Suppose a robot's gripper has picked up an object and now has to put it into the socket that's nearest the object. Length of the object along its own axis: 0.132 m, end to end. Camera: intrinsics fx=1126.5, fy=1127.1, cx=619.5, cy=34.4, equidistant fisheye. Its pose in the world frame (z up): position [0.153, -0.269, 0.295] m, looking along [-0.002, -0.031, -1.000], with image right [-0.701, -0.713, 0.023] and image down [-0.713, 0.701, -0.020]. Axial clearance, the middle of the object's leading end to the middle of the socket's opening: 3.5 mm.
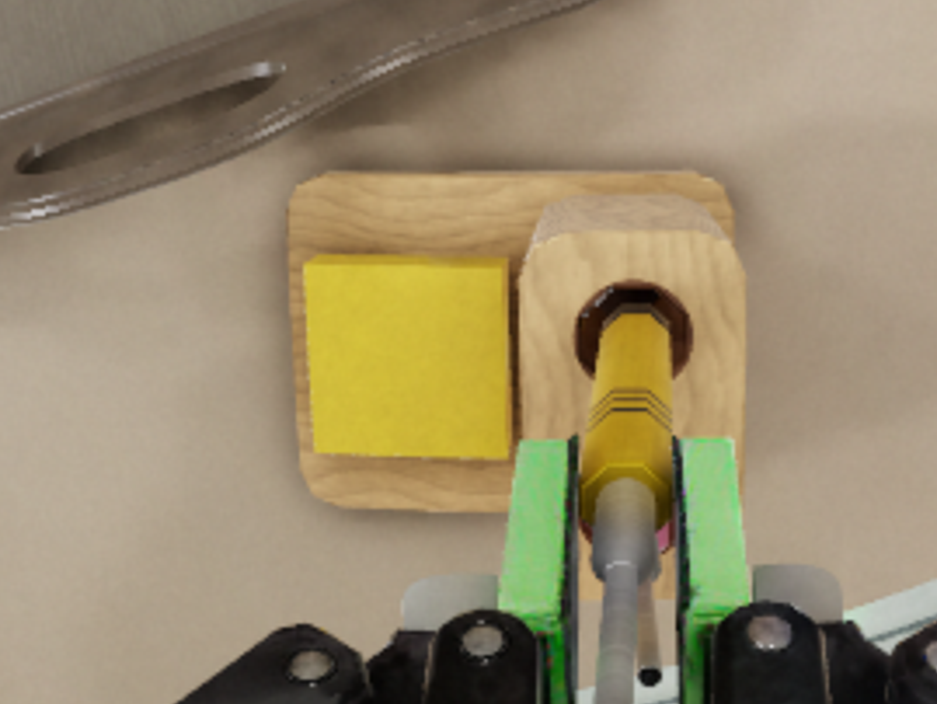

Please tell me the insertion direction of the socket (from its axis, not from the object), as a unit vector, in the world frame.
[0.00, 0.00, -1.00]
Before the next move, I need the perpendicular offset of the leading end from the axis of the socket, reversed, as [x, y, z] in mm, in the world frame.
[-1.0, 1.7, 0.0]
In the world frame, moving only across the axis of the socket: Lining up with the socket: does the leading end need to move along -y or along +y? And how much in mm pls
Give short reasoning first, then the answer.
Move right ≈ -0.5 mm, along [-0.70, -0.71, 0.00]
Move toward the bottom of the picture ≈ 1.9 mm, along [-0.71, 0.70, 0.00]
y: -0.5 × -0.71 + 1.9 × 0.7 = 1.7 mm
Answer: 1.7 mm +y
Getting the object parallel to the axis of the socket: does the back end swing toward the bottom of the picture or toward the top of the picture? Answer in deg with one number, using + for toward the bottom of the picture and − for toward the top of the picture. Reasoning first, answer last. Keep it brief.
Leading end at (636, 333)
50 mm back along its center line: (630, 432)
If it were straight, that would be at (648, 409)
The difference has a component of 23.2 px toward the bottom of the picture
At about 5.98 px/mm, that's 23.2 / 5.98 = 3.9 mm
Its back end leans asin(3.9 / 50) = 4° that way, so its leading end points toward the top of the picture
Answer: -4
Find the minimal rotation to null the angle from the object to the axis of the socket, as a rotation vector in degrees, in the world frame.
[5, 1, 0]
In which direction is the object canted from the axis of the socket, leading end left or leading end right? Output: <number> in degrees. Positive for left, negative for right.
-3
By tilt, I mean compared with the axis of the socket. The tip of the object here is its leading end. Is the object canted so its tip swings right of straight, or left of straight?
Right
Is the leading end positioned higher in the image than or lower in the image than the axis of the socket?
higher
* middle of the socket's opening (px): (633, 338)
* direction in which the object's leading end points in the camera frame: [0.03, -0.06, 1.00]
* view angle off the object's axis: 18 degrees
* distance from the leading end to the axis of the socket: 2.0 mm
